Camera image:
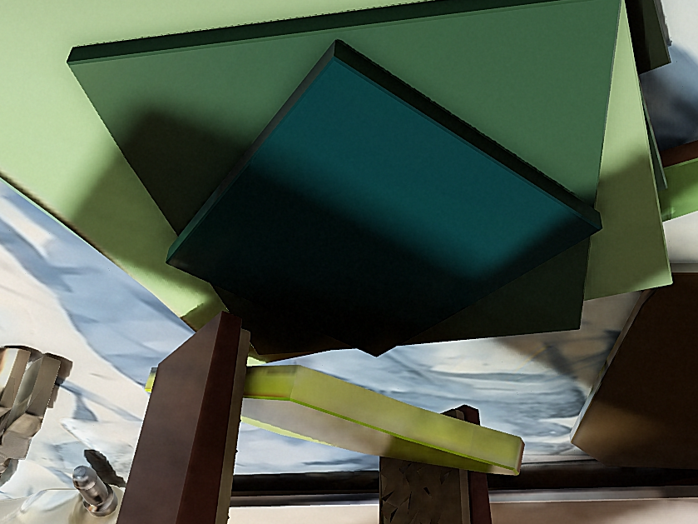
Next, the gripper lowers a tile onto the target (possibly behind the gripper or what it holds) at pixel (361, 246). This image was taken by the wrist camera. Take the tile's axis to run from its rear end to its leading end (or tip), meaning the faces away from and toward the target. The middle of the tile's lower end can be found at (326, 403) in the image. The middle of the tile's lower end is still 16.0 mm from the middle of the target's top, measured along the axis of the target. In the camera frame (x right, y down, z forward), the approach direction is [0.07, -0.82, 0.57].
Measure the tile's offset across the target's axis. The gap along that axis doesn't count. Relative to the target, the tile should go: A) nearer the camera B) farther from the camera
A
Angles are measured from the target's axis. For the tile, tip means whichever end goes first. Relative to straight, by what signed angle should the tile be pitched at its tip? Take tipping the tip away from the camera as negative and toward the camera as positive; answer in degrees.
-18°
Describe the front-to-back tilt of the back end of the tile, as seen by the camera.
Leaning away from the camera
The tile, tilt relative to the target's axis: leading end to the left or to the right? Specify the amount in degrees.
11° right
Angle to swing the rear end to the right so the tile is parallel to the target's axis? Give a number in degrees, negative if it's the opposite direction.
11
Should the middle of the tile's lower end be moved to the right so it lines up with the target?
Yes
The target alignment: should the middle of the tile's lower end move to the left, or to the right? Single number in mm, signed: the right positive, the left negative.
4.1
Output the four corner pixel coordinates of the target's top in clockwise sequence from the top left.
(335, 56), (607, 230), (378, 359), (145, 261)
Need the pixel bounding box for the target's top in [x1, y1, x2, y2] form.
[145, 56, 607, 359]
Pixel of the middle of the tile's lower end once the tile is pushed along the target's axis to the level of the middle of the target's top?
(332, 326)
